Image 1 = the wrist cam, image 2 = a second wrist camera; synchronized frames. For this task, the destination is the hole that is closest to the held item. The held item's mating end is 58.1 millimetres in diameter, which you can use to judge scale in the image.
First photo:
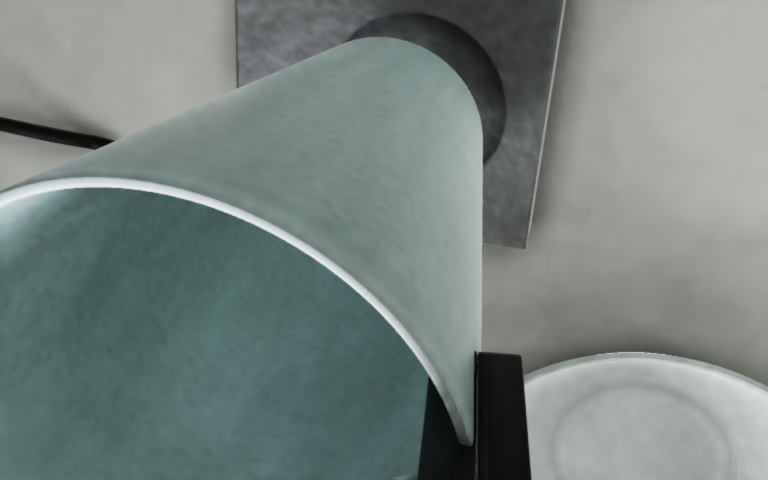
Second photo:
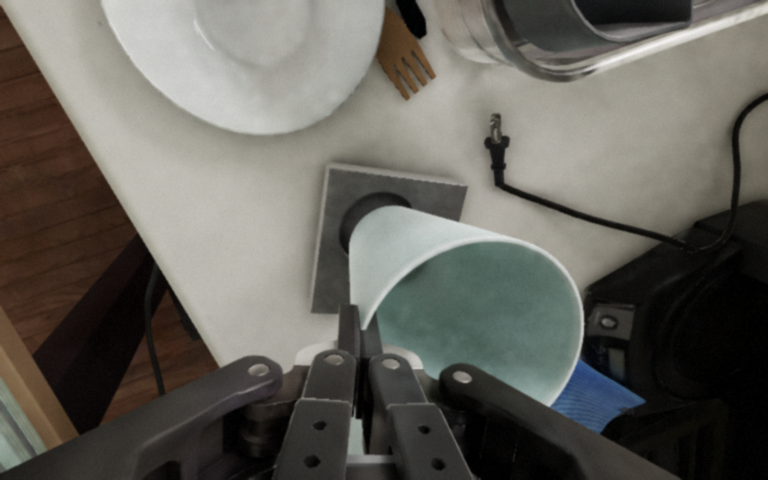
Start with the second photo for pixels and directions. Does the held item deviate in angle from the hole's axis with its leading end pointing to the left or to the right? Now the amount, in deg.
Right, 0.6°
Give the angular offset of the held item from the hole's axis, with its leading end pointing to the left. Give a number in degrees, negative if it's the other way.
-0.6
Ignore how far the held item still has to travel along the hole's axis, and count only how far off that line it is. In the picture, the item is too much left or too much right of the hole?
Too much right
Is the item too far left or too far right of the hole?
right
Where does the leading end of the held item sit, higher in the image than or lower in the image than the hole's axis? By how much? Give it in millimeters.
0 mm
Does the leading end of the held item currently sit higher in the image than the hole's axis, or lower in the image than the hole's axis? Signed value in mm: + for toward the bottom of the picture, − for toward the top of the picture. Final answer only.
0
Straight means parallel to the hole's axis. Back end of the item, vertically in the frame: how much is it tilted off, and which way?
4.8°, up
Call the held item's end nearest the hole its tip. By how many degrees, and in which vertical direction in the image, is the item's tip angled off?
4.8° down
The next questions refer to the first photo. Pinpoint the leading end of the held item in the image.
[385, 132]
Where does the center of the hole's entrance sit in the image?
[410, 109]
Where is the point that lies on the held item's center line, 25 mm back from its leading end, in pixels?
[363, 167]
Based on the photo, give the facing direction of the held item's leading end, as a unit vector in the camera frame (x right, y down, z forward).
[0.24, -0.48, 0.85]
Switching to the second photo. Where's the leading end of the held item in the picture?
[390, 246]
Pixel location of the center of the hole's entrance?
[380, 232]
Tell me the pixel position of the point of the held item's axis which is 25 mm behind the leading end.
[400, 259]
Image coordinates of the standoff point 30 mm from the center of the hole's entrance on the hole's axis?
[390, 248]
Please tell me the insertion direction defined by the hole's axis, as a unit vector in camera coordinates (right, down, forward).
[-0.23, -0.36, 0.90]
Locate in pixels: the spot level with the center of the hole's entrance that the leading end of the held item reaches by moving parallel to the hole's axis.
[381, 232]
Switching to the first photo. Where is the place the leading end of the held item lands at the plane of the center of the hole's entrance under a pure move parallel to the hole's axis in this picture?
[407, 108]
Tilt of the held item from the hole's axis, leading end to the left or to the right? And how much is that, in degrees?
Left, 1.1°
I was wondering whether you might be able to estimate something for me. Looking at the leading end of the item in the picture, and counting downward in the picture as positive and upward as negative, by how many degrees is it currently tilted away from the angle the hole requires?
-4.7°
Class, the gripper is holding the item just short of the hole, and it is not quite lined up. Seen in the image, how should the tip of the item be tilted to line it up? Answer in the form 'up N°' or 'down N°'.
down 4.7°
